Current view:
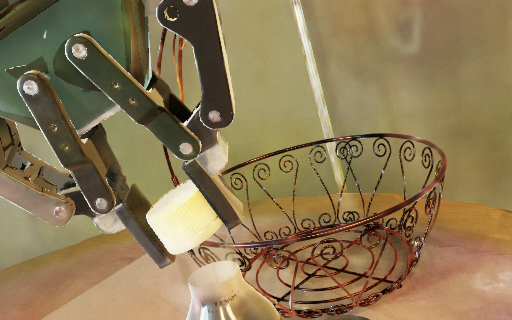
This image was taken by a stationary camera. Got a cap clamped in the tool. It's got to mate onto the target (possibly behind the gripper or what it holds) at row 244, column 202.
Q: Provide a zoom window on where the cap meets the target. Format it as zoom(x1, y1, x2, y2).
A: zoom(150, 160, 270, 280)
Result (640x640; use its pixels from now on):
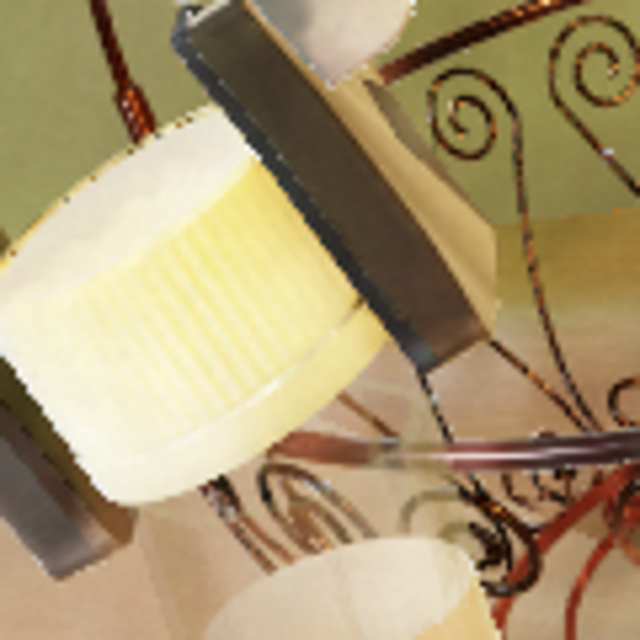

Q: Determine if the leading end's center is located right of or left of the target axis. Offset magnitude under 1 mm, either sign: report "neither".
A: neither

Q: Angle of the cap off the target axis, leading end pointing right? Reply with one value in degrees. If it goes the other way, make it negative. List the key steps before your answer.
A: Leading end at (254, 377)
20 mm back along its center line: (128, 199)
If it were straight, that would be at (188, 170)
The difference has a component of 65.5 px left
At about 11.63 px/mm, that's 65.5 / 11.63 = 5.6 mm
Its rear end leans asin(5.6 / 20) = 16° that way, so its leading end points right
Answer: 16
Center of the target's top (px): (278, 448)
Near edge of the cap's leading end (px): (275, 443)
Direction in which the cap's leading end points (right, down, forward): [0.52, 0.81, 0.28]
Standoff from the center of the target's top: 5.7 mm
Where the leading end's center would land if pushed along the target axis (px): (273, 435)
